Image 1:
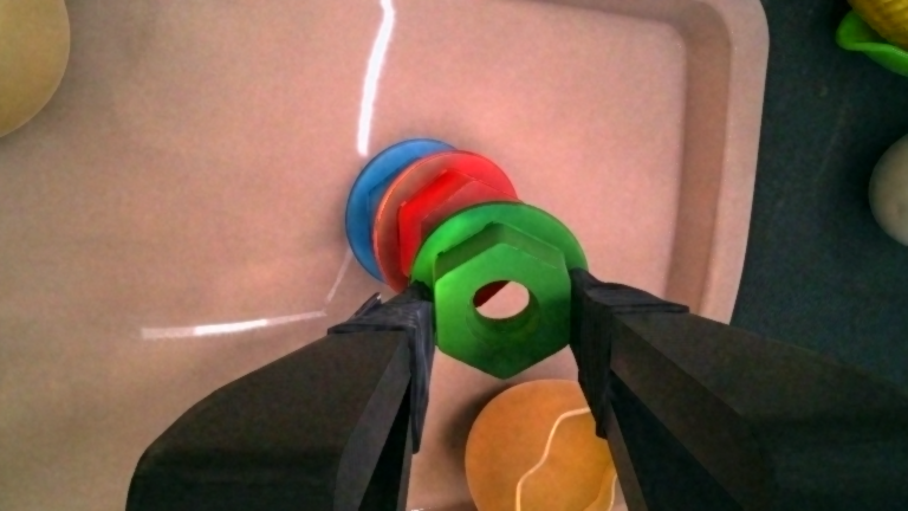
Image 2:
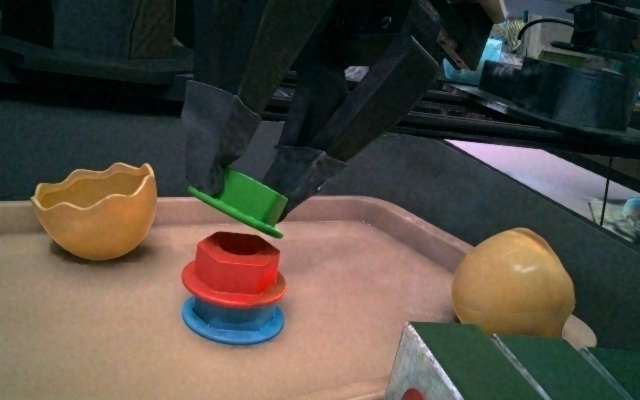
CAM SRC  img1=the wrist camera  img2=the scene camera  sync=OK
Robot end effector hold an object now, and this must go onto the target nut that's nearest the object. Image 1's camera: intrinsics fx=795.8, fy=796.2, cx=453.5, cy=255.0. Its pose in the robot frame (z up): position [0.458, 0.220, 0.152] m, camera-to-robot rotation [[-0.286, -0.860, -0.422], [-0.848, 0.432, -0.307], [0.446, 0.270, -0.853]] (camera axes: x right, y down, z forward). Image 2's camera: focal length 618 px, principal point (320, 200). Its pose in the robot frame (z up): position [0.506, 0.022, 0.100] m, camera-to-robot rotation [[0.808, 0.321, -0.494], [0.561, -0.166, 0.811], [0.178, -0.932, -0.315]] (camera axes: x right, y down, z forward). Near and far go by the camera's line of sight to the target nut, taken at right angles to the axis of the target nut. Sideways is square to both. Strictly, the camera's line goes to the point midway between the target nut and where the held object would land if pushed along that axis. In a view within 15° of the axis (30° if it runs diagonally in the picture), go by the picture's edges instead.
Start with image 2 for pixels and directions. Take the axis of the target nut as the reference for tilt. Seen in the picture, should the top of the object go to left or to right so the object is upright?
left

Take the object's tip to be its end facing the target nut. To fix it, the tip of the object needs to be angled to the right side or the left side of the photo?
It needs to be angled to the right side.

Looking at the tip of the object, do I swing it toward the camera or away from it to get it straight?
Away

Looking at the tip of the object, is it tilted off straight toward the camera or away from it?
Toward

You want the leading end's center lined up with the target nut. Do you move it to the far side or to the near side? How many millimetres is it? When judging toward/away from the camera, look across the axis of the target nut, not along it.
4.4 mm to the near side

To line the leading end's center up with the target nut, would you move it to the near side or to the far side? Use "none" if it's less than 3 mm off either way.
Near side
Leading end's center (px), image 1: (498, 284)
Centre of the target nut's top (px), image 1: (476, 246)
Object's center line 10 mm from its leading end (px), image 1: (501, 306)
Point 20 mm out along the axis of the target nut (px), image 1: (529, 275)
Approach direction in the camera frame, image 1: [-0.45, -0.27, 0.85]
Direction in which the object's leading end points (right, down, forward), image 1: [-0.01, -0.37, 0.93]
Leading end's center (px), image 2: (234, 215)
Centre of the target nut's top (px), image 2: (239, 246)
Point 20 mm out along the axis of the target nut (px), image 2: (248, 188)
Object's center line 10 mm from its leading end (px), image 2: (248, 188)
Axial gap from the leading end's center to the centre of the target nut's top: 8.4 mm
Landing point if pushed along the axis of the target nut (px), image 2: (230, 239)
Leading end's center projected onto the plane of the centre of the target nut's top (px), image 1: (477, 271)
